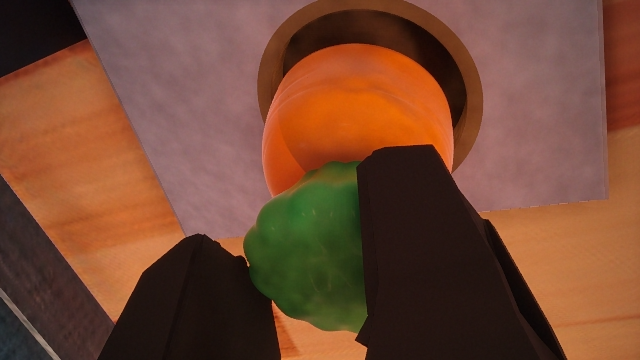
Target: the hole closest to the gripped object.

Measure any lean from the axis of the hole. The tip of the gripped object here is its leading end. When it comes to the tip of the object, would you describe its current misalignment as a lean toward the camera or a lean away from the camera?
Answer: Toward
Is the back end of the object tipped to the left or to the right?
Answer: right
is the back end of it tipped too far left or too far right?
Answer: right
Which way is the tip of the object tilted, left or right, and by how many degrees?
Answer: Left, 5.3 degrees
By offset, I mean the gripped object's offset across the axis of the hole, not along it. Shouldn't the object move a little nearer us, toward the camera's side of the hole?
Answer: Yes
